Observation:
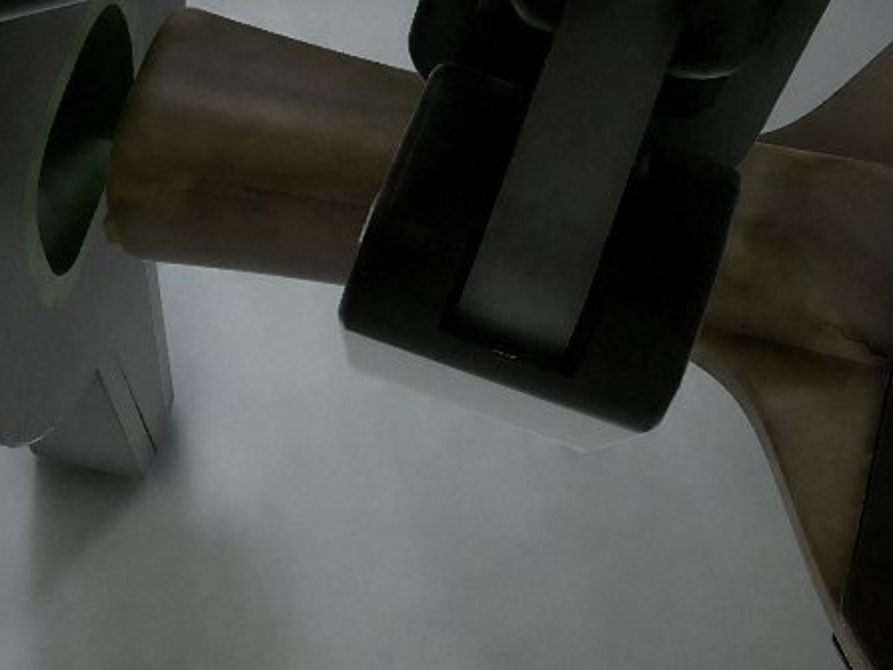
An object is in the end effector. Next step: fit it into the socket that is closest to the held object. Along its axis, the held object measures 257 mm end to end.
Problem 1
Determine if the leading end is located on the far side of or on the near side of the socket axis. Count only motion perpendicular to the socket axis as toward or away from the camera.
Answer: far side
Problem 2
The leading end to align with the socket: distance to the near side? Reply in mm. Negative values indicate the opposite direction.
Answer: +4
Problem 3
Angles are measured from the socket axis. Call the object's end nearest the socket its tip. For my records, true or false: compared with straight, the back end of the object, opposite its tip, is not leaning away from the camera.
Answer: True
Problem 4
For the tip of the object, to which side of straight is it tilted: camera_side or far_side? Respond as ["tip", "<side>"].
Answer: ["tip", "far_side"]
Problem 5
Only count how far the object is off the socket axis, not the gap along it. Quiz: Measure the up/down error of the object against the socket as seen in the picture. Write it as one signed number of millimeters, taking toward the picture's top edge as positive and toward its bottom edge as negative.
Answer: +3 mm
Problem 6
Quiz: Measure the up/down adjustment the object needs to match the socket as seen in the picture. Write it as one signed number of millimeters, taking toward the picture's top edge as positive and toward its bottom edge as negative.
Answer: -3 mm
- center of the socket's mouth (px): (87, 140)
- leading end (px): (146, 129)
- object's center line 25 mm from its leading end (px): (325, 166)
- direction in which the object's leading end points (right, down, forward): [-0.96, -0.22, 0.16]
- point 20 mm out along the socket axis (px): (232, 172)
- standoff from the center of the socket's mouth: 6 mm
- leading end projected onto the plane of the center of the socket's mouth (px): (101, 119)
